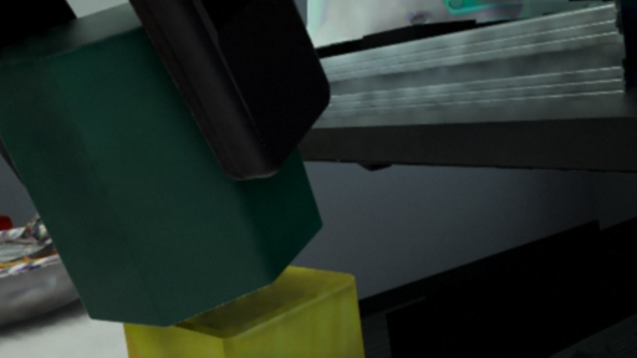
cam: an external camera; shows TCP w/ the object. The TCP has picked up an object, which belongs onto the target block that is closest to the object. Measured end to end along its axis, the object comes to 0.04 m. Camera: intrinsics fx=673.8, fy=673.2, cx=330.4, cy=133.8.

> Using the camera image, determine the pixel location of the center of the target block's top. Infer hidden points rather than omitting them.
[238, 290]
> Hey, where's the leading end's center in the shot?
[206, 252]
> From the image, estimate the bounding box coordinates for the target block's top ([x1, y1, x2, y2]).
[115, 258, 360, 335]
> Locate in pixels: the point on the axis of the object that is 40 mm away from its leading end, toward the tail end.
[112, 18]
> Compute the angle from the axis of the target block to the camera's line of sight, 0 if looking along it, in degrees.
74°
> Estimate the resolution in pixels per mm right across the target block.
5.8
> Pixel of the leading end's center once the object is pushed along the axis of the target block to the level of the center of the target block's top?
[213, 303]
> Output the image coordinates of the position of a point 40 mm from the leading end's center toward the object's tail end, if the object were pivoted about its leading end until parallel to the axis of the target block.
[169, 8]
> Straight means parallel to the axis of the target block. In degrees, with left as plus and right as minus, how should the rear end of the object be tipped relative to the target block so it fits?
-11°
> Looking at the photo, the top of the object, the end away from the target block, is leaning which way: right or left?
left
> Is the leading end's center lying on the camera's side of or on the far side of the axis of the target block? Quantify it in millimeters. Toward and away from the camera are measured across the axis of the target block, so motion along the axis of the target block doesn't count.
camera's side, 5 mm
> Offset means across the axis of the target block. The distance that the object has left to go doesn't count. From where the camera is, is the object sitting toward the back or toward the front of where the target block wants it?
front
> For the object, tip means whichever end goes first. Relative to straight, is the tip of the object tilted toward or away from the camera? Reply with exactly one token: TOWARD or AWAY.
AWAY
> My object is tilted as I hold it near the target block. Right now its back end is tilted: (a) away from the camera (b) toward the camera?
b
